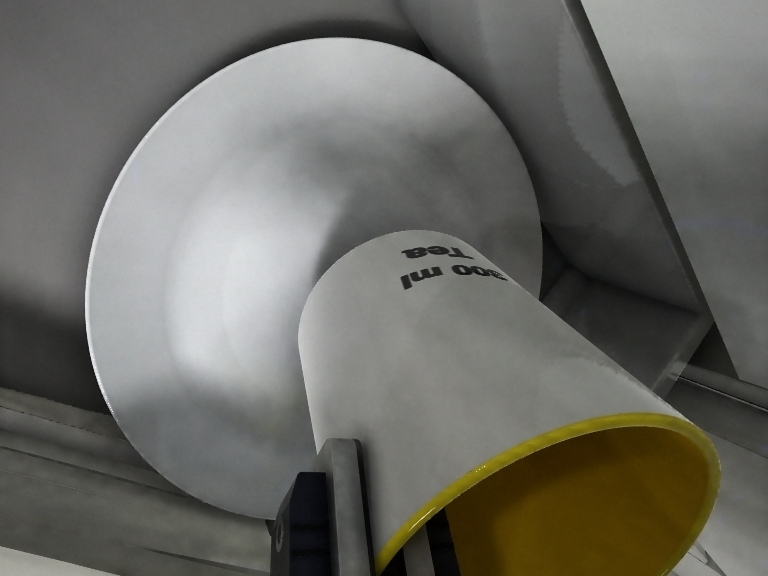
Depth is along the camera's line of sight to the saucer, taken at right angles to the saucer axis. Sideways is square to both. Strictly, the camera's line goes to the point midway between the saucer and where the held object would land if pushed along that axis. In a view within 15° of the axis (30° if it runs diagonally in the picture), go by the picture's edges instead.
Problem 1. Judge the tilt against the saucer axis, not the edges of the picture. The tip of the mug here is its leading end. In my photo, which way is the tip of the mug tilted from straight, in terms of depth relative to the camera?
Away from the camera

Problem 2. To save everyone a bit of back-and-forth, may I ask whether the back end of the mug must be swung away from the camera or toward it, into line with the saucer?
Away

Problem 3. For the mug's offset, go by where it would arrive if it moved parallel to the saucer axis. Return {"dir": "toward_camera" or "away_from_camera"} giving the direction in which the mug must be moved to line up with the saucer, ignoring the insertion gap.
{"dir": "toward_camera"}

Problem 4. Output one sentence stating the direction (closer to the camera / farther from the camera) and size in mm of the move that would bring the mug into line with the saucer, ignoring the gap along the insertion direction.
Move it 9.3 mm closer to the camera.

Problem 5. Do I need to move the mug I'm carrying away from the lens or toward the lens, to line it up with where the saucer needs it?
I need to move it toward the lens.

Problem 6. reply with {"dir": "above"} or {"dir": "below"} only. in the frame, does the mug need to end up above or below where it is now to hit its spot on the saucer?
{"dir": "above"}

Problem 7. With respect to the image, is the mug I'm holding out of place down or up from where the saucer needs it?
down

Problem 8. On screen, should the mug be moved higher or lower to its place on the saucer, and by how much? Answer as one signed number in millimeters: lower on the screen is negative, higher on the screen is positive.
+2.1 mm

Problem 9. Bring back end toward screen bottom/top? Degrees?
Toward screen top, 17°

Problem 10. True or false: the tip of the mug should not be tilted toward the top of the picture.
True

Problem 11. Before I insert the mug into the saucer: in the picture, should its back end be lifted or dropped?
Lifted
